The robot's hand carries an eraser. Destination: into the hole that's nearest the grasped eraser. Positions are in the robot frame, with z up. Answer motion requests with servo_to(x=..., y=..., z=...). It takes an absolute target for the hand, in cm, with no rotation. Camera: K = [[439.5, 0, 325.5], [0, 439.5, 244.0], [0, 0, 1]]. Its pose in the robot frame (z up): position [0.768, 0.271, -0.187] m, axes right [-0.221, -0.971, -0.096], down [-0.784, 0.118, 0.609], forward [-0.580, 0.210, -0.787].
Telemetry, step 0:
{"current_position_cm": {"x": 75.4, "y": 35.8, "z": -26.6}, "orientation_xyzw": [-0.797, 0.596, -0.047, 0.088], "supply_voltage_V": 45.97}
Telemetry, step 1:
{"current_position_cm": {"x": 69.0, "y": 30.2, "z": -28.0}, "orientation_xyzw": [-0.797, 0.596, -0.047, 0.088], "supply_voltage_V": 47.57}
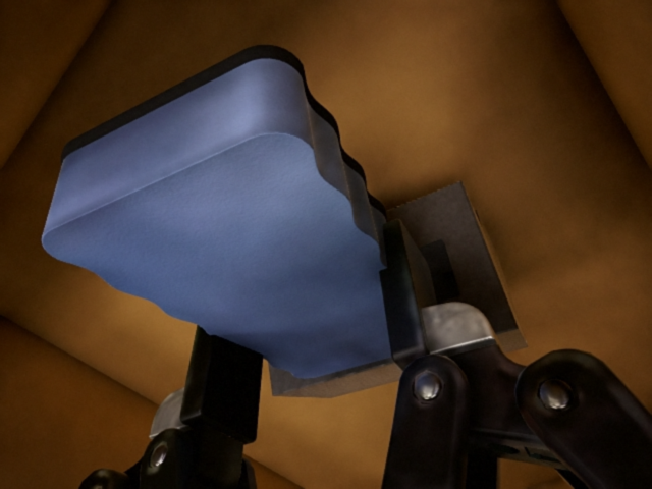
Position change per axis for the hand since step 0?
{"x": -6.4, "y": -5.6, "z": -1.4}
